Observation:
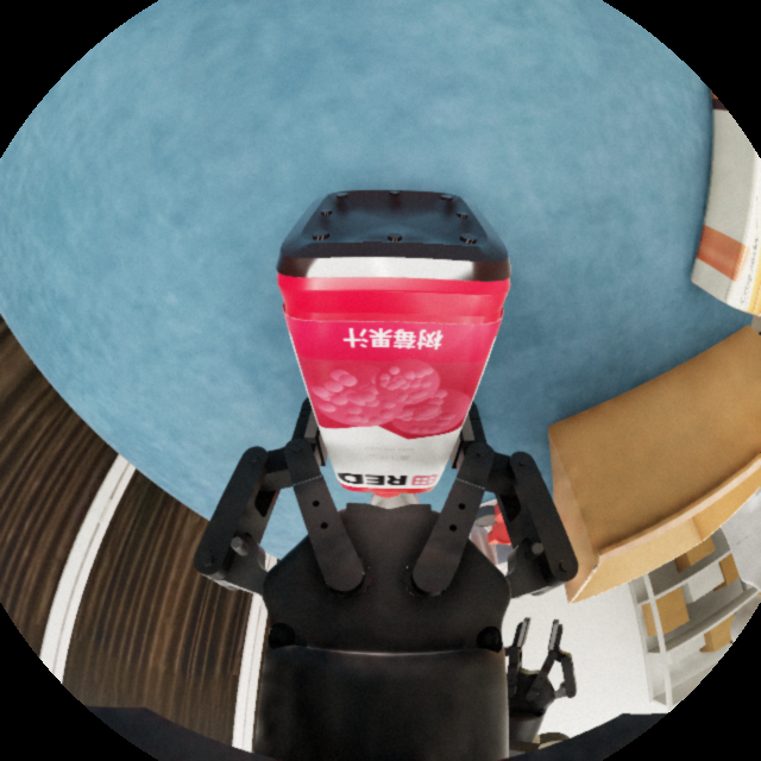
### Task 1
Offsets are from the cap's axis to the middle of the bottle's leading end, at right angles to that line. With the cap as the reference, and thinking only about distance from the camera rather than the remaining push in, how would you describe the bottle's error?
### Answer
Further from the camera than the target
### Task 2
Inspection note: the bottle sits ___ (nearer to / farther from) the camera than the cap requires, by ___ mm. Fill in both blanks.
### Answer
Farther from, 11.9 mm
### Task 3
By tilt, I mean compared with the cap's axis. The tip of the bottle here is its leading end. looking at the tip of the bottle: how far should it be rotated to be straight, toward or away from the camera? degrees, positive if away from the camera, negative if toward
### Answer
-11°
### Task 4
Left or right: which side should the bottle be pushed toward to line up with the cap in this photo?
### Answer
right
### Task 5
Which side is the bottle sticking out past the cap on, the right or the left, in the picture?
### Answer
left
